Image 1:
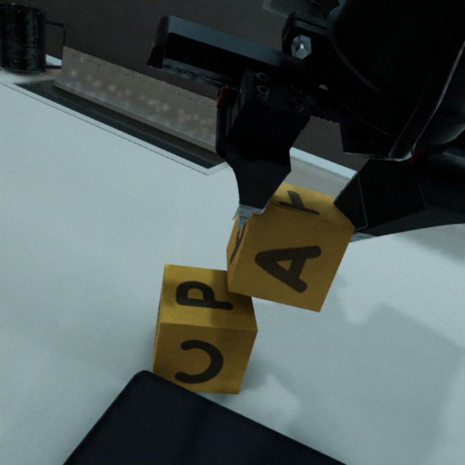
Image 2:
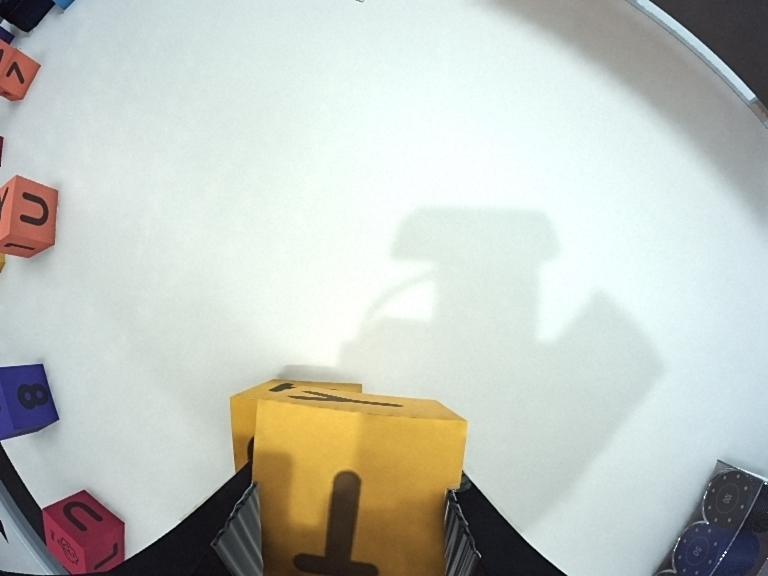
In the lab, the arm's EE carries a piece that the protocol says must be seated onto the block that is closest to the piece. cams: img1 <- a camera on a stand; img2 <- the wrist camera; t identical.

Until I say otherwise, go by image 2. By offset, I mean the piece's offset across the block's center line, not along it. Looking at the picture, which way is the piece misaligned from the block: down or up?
Up

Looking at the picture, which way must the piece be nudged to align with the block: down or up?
Down

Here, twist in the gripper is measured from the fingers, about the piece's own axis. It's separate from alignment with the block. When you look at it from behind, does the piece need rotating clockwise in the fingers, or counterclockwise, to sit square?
counterclockwise

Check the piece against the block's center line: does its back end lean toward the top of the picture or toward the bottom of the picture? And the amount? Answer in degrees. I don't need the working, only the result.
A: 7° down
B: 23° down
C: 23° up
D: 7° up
D

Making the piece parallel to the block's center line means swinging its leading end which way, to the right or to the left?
right

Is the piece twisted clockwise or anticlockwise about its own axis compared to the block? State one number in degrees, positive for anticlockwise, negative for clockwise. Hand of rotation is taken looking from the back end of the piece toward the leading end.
-5

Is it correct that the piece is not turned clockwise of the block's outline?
No
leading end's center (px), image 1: (269,278)
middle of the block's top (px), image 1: (208,294)
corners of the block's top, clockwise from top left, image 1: (164,263), (247,272), (258,330), (160,322)
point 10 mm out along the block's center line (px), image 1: (211,280)
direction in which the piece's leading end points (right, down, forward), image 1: [-0.27, 0.89, 0.37]
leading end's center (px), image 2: (362,459)
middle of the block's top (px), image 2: (285,458)
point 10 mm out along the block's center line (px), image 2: (276,467)
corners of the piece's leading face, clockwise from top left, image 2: (301,385), (436,399), (421,523), (291,509)
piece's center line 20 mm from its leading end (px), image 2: (358,475)
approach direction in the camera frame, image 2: [0.09, 0.08, 0.99]
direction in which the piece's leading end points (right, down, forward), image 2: [-0.01, 0.20, 0.98]
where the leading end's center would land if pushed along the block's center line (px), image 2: (365,449)
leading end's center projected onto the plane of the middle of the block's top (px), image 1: (265,292)
